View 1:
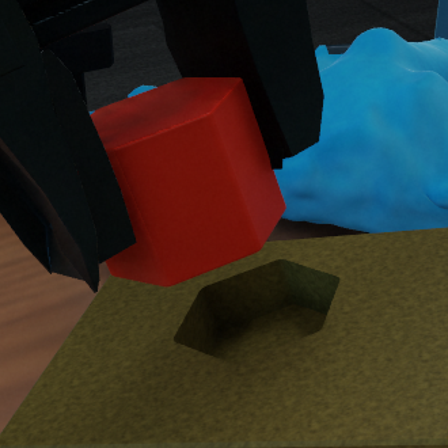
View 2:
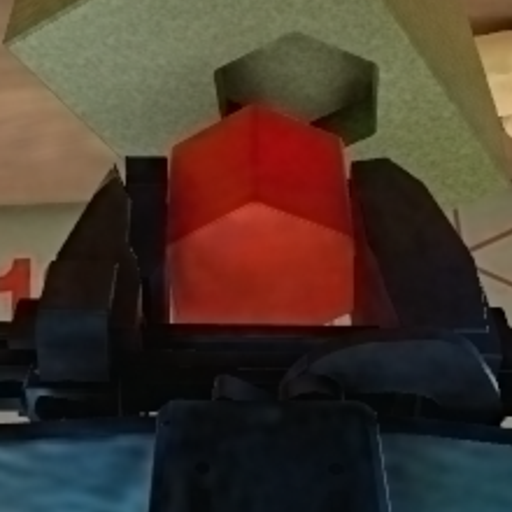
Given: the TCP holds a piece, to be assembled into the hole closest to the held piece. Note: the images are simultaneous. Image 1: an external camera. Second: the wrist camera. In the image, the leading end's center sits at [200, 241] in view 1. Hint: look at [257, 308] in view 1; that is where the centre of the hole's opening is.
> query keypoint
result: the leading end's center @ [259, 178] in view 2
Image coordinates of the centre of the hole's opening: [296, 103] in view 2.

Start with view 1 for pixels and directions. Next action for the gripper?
Swing the piece's tail end 6 degrees to the near side, pivoting on its leading end. Shift the piece 6.2 mm right and 3.8 mm to the far side. Then push it straight in.
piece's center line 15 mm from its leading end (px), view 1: [171, 169]
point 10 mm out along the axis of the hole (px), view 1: [243, 267]
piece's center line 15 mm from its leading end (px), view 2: [260, 234]
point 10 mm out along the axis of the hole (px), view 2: [297, 138]
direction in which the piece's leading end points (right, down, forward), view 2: [0.00, -0.68, 0.74]
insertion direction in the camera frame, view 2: [0.02, -0.75, 0.66]
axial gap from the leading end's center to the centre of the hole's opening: 20.6 mm
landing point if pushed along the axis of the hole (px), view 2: [260, 103]
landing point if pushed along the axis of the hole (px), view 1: [231, 328]
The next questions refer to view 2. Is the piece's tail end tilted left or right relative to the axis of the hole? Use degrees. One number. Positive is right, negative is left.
1
